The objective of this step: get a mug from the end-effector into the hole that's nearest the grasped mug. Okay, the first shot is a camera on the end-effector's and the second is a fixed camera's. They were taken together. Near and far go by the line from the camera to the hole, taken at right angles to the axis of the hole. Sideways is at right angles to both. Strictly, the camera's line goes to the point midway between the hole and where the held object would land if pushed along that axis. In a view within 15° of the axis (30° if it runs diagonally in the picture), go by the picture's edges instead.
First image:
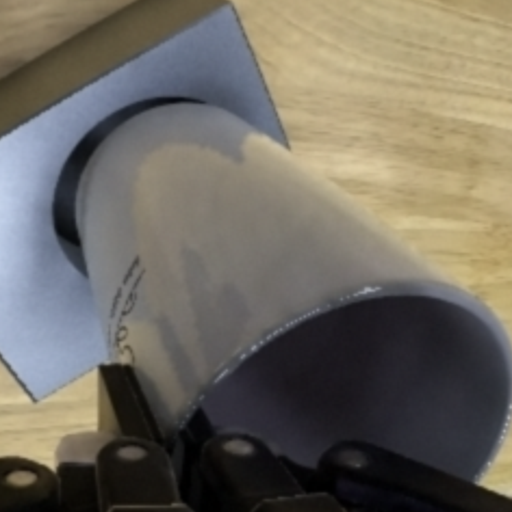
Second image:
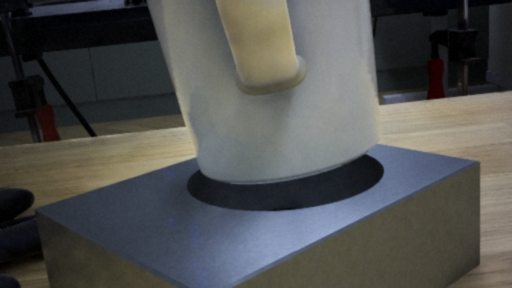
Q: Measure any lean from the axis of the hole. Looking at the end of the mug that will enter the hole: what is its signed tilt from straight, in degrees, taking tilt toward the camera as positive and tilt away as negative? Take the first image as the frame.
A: -6°
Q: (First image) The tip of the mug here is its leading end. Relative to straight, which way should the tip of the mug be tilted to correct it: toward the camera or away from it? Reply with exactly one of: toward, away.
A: toward
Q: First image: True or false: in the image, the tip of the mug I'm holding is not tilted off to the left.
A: True
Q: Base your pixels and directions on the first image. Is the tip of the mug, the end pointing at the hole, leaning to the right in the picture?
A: Yes
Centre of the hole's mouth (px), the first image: (158,199)
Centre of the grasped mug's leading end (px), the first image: (177,200)
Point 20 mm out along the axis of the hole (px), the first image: (181,227)
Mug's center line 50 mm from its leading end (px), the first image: (228,274)
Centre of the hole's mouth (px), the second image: (284,173)
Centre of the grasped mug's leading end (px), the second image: (290,152)
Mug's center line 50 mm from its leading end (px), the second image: (263,19)
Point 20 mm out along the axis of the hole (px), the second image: (279,121)
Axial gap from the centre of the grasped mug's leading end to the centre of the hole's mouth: 6.9 mm
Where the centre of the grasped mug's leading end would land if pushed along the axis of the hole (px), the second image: (291,170)
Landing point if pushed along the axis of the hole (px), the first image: (169,191)
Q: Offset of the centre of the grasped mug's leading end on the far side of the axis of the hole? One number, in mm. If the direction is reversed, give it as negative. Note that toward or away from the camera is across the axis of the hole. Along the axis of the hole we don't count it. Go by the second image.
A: 3.5
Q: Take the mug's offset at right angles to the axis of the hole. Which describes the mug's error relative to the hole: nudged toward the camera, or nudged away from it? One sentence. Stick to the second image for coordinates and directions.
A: It's nudged away from the camera.
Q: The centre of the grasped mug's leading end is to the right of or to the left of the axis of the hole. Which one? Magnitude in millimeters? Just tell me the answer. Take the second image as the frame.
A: Right, 2.9 mm
